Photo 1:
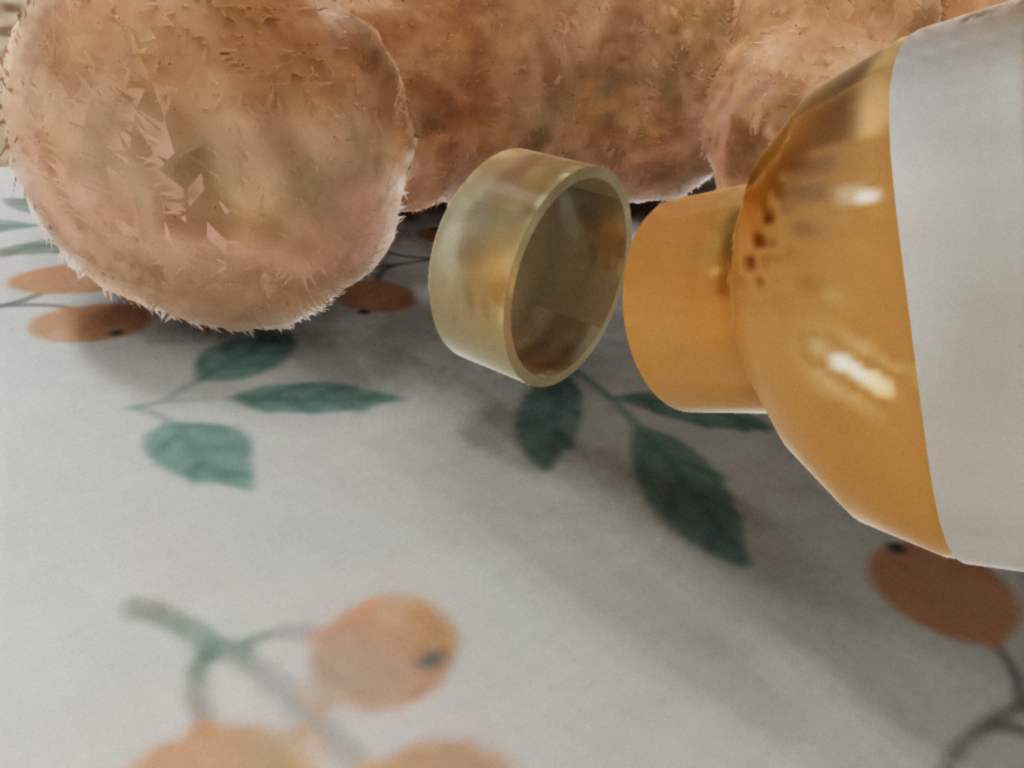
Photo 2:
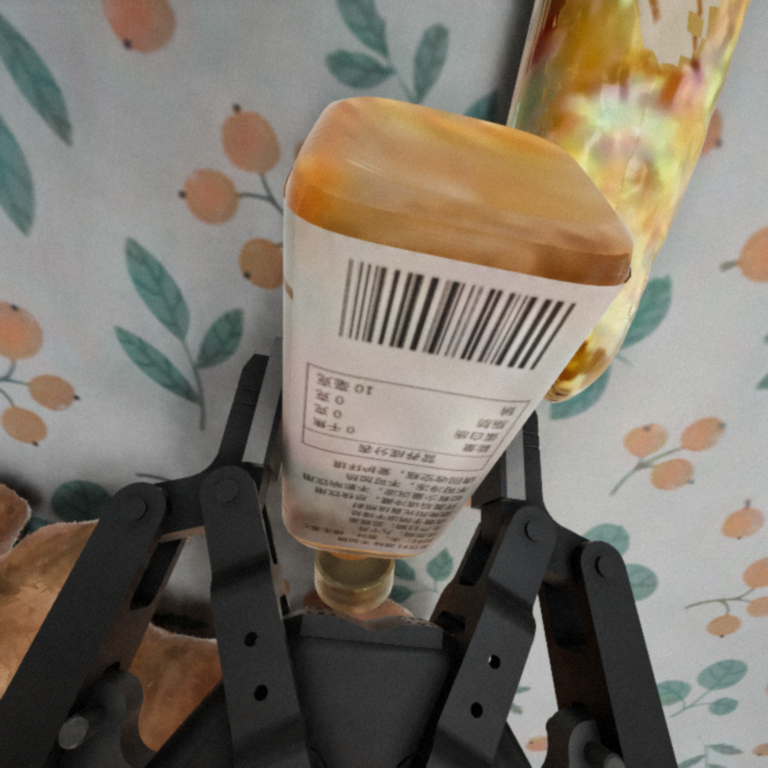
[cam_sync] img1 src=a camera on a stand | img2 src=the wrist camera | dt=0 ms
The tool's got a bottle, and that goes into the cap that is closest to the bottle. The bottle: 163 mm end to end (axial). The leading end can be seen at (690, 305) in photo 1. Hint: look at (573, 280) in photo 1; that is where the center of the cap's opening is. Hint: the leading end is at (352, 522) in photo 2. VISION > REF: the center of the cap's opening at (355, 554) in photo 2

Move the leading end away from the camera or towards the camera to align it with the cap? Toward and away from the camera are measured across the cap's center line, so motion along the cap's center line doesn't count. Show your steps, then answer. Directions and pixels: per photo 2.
Photo 2: leading end at (352, 522), cap at (355, 554)
Photo 1: leading end at (690, 305), cap at (573, 280)
Let g be the gap along the axis, d the offset away from photo 2's camera, and s the offset to the right in photo 2
s ≈ -2.2 mm
In photo 2 it looks 14.1 mm out along the axis: 0.69 g + 0.72 d + 0.01 s = 14.1
In photo 1 it looks -2.0 mm across the axis (down is positive): 0.92 d + 0.4 s = -2.0
Solving: g = 21.7 mm, d = -1.2 mm
Final answer: Away
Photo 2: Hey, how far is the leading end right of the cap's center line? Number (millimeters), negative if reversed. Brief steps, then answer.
Leading end at (352, 522), cap at (355, 554)
Gap along the axis ≈ 21.7 mm
Pushed straight in, it lands at (350, 556)
Its miss has a component of 4.4 px left
Scale that way ≈ 2.02 px/mm
Offset = 4.4 / 2.02 = 2.2 mm
Final answer: -2.2
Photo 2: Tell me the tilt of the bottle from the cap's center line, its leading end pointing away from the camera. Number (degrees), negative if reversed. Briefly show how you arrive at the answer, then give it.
If it were straight, the bottle would be seen about 48° from end-on
It's seen about 25° from end-on
Its rear end leans 48 - 25 = 23° towards the camera, so its leading end points away from the camera
Final answer: 23
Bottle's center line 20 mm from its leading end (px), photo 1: (805, 294)
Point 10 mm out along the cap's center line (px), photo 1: (621, 296)
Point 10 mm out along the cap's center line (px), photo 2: (356, 539)
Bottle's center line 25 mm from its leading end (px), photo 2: (359, 497)
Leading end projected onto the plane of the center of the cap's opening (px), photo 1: (580, 271)
